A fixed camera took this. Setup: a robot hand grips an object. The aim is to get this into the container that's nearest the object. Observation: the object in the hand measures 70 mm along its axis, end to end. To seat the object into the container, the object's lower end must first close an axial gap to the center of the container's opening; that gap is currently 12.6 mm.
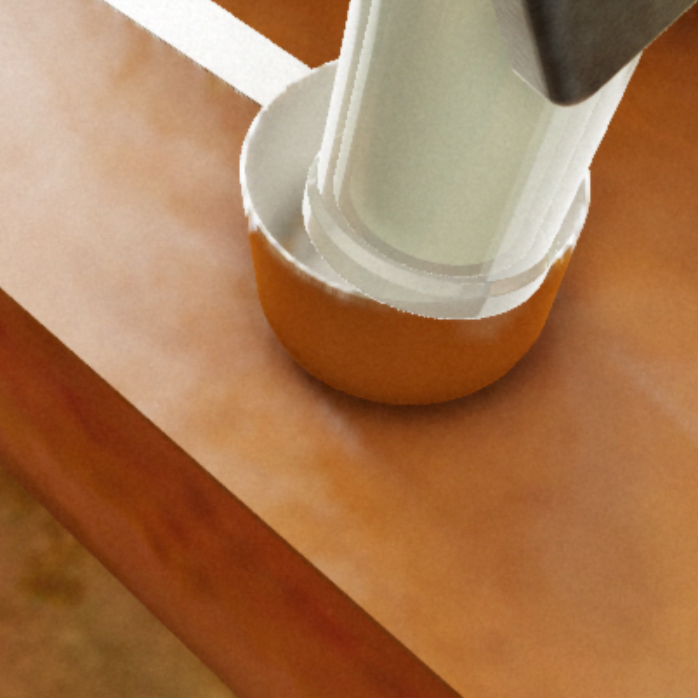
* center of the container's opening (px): (416, 165)
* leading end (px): (427, 227)
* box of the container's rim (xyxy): [245, 53, 585, 300]
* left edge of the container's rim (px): (247, 145)
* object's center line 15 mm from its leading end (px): (459, 132)
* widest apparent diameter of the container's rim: 339 px
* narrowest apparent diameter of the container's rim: 246 px
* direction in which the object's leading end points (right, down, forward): [-0.22, 0.60, 0.77]
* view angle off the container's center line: 46°
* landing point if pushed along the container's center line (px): (419, 287)
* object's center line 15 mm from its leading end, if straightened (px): (439, 140)
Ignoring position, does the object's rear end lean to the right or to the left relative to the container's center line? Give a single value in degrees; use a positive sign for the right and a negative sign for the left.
+9
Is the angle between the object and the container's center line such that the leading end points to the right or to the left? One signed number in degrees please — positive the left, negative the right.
+9
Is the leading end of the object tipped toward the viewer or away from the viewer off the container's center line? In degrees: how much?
8° toward
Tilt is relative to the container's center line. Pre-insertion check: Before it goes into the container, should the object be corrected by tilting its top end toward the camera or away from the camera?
Its top end should be tilted 8° toward the camera.
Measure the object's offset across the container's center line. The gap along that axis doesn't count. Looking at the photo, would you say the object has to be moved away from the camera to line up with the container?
Yes
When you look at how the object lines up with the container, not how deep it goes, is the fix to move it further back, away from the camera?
Yes
